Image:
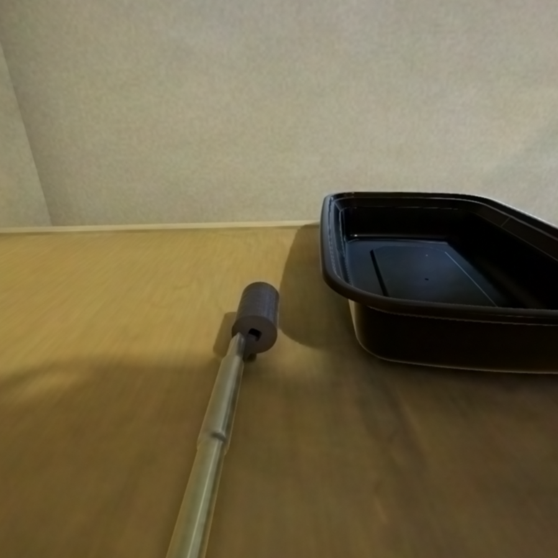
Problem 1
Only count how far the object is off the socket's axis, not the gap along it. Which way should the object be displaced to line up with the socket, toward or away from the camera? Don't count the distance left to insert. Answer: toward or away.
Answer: away
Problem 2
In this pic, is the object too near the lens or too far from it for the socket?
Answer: Too near
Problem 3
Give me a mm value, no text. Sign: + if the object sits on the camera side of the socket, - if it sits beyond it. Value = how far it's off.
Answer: 4
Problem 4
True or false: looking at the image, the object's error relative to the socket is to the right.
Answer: False
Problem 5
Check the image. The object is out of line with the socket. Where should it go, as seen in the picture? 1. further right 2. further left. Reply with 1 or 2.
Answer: 1
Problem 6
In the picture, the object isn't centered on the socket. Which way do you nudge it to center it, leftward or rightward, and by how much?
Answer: Rightward, 6 mm
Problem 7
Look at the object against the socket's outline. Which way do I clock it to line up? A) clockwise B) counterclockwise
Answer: B
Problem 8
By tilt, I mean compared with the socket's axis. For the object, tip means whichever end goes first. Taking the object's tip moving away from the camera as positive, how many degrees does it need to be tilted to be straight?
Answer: -9°
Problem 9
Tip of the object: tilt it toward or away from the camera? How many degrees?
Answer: Toward, 9°
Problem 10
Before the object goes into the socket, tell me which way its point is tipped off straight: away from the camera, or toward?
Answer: Away
